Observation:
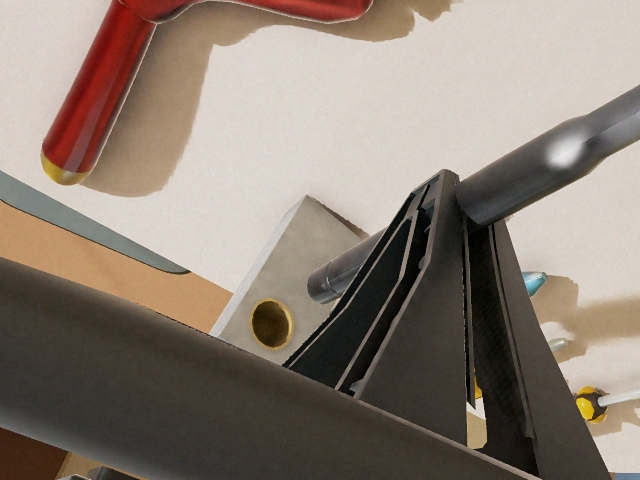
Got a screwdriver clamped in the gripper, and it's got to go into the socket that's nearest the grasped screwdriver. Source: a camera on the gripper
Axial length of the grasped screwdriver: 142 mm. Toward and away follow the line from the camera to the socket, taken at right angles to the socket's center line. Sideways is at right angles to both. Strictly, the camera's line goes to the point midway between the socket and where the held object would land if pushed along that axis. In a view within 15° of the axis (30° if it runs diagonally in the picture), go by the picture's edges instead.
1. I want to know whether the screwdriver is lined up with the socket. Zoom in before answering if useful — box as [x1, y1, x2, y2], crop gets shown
[240, 220, 410, 390]
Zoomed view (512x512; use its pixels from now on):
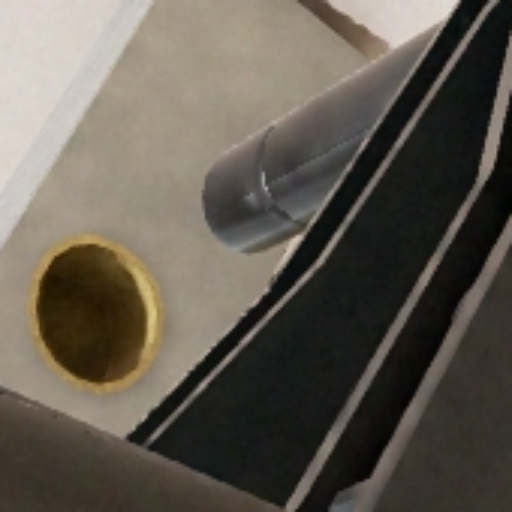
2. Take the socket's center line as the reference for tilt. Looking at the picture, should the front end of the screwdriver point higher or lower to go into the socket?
lower
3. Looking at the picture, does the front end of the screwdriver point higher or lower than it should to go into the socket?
higher
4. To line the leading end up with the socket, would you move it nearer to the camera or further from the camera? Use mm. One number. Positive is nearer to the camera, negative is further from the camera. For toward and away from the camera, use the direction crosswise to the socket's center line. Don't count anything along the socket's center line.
2.7
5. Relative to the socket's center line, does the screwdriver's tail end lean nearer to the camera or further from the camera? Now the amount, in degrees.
Nearer, 8.7 deg
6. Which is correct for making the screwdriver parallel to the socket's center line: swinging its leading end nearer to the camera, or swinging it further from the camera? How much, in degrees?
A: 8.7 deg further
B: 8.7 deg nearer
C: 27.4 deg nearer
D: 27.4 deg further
B
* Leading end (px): [243, 202]
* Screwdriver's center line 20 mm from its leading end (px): [341, 149]
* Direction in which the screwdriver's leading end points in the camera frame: [-0.44, 0.30, 0.85]
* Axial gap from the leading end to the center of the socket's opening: 28.8 mm
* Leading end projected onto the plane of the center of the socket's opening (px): [107, 293]
